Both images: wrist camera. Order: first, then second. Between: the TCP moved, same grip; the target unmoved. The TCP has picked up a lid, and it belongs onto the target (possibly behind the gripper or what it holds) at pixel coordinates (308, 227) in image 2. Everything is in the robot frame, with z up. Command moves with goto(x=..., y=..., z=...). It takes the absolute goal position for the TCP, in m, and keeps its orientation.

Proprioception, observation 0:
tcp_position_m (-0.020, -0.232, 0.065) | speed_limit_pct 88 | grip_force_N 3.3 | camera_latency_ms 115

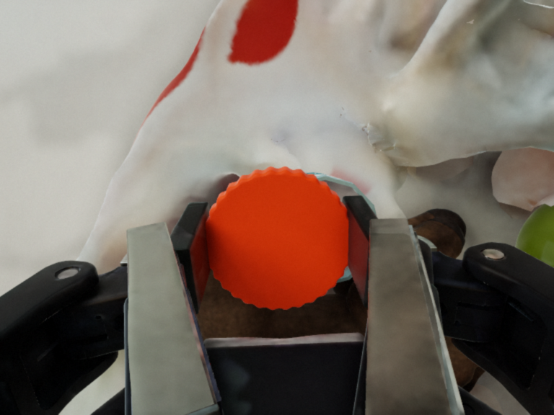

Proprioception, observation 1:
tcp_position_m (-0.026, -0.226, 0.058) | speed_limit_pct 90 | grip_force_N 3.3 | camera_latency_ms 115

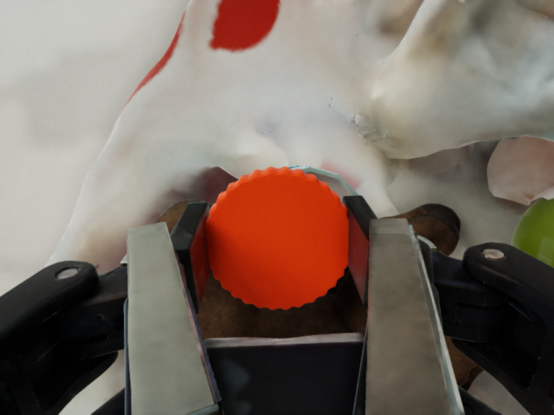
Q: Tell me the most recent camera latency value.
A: 115 ms
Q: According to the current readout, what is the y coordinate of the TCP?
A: -0.226 m
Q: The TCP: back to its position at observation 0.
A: goto(x=-0.020, y=-0.232, z=0.065)
